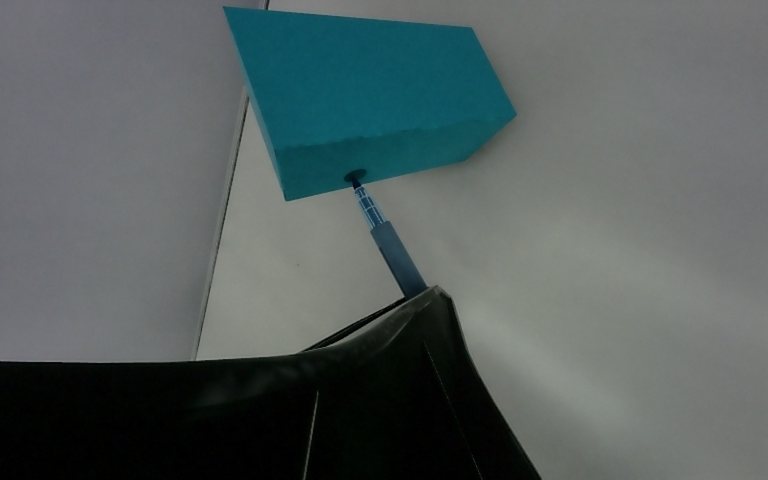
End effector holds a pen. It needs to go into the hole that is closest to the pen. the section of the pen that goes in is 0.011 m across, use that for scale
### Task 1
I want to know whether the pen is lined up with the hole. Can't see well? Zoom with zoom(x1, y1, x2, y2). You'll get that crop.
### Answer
zoom(310, 140, 430, 260)
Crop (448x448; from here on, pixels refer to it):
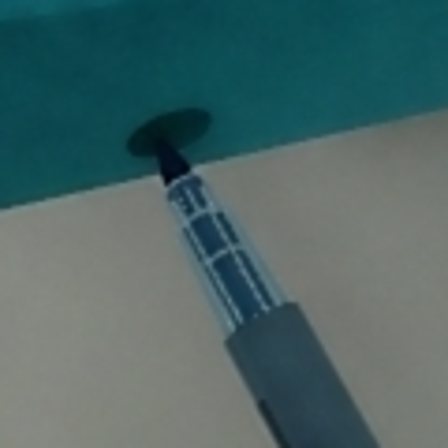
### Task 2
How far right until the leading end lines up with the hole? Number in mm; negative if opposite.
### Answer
2
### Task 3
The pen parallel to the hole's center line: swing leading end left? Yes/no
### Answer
no
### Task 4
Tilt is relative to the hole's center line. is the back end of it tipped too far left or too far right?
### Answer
right
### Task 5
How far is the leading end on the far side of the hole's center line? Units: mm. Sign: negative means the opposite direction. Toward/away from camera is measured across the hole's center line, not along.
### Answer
1
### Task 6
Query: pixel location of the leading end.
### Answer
(159, 144)
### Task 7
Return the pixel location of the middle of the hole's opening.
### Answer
(169, 134)
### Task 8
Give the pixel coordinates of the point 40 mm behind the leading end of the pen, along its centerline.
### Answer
(311, 414)
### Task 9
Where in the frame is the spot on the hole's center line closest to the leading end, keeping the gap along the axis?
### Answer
(170, 136)
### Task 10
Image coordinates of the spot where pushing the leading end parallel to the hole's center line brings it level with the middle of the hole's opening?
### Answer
(158, 141)
